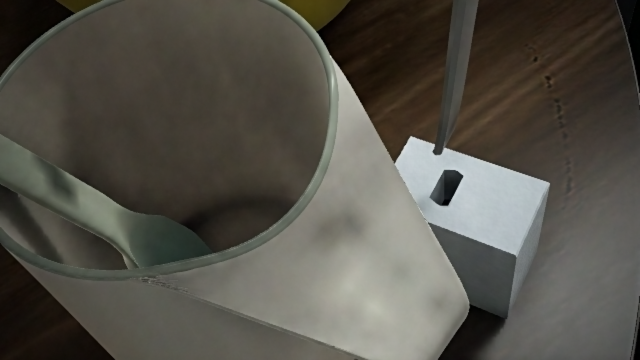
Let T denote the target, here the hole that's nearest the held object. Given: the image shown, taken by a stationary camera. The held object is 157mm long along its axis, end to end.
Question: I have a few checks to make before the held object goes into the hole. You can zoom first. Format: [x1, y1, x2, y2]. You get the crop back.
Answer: [330, 10, 550, 230]
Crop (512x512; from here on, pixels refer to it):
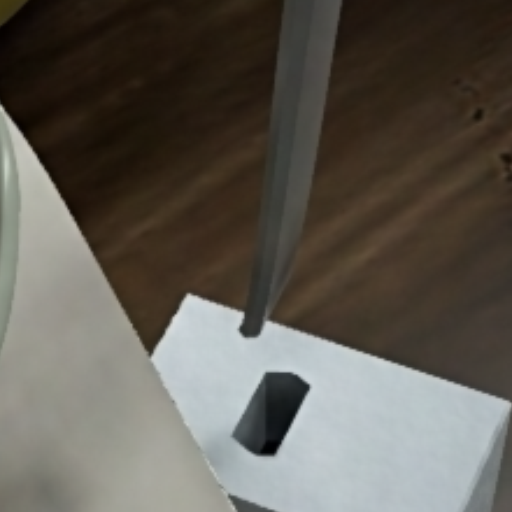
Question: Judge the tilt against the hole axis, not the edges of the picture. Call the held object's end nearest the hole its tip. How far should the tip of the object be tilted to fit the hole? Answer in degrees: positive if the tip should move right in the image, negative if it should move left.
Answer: +5°
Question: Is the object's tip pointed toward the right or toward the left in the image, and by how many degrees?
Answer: Toward the left, 5°
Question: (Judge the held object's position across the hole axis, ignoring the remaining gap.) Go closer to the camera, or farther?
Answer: Closer.
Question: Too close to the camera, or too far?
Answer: Too far.
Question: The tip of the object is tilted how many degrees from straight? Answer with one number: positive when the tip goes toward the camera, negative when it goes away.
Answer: -4°
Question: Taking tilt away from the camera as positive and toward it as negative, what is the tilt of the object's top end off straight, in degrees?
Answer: -4°
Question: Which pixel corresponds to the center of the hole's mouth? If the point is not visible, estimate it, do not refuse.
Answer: [270, 412]
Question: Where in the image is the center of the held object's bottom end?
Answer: [263, 308]
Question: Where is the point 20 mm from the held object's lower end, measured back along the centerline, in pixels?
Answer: [278, 202]
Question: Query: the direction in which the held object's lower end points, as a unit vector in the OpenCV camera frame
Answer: [0.06, 0.51, 0.86]
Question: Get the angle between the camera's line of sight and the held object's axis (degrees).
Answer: 34
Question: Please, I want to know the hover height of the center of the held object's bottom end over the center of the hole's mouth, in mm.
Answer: 16.7
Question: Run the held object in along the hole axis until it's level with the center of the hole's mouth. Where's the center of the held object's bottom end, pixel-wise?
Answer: [264, 390]
